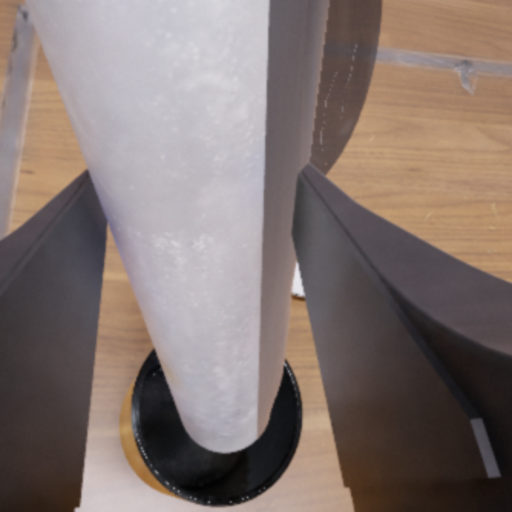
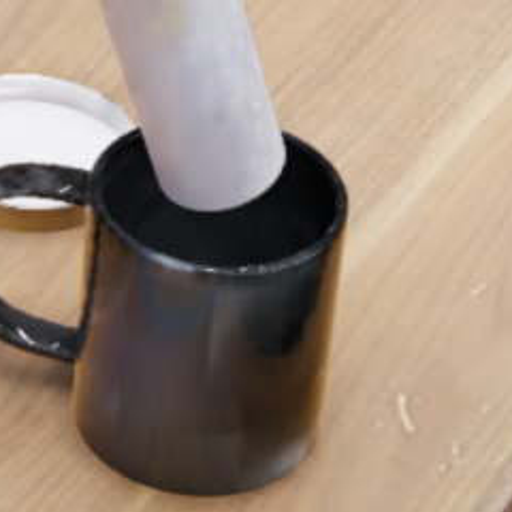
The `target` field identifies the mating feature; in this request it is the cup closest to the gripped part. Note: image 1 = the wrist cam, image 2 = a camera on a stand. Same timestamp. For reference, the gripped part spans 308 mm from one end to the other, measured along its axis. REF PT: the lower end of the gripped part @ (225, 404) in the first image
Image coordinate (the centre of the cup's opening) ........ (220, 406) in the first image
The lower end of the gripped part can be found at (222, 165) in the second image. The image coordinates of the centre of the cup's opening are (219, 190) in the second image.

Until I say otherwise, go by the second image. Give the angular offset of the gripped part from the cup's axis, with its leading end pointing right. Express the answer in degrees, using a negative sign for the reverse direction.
17
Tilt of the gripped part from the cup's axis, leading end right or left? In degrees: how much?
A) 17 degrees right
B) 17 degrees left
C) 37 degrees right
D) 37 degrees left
A
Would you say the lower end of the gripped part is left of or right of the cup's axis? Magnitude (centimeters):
Right, 0.02 cm
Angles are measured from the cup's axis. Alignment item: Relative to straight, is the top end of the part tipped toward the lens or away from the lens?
The top end is tipped 9° toward the lens.
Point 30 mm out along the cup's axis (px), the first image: (234, 400)
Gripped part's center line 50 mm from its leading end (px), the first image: (221, 369)
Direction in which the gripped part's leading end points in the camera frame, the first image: [0.04, 0.59, 0.80]
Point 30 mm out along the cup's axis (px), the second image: (225, 121)
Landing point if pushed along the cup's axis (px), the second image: (219, 190)
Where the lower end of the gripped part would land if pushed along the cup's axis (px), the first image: (220, 406)
